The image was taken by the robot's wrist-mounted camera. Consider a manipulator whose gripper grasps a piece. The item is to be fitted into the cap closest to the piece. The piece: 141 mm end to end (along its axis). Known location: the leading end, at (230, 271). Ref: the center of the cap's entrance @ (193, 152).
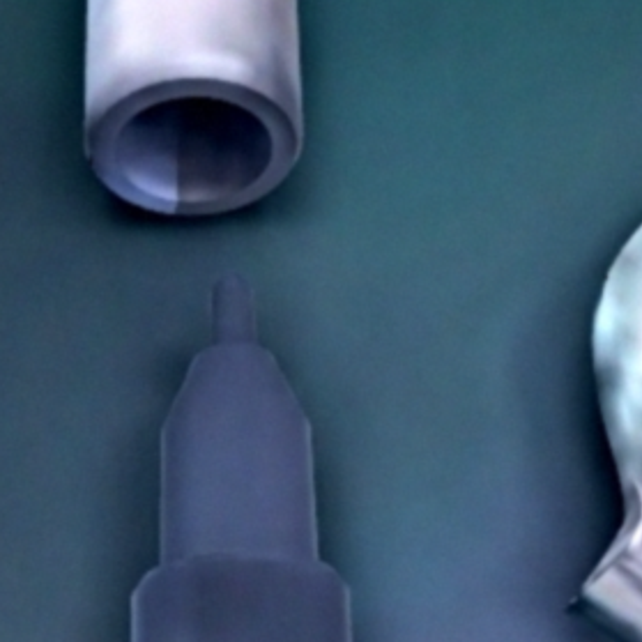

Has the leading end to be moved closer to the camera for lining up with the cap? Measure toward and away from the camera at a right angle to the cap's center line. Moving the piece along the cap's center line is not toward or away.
No
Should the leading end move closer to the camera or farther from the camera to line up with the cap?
Farther
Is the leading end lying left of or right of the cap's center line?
Right
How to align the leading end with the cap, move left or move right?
Left
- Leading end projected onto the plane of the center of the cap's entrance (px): (228, 130)
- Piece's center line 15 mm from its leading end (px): (236, 483)
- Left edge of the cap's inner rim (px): (114, 155)
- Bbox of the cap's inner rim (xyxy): [113, 96, 272, 201]
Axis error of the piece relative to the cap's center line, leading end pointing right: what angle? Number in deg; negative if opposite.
0
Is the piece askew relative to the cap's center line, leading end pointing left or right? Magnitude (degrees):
0°
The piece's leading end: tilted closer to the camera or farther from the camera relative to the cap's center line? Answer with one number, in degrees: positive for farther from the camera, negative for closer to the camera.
1
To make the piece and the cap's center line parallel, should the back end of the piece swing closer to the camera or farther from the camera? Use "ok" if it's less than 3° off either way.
ok
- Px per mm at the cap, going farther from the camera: 9.3
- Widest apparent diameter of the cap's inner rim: 159 px
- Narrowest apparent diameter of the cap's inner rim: 104 px
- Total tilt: 1°
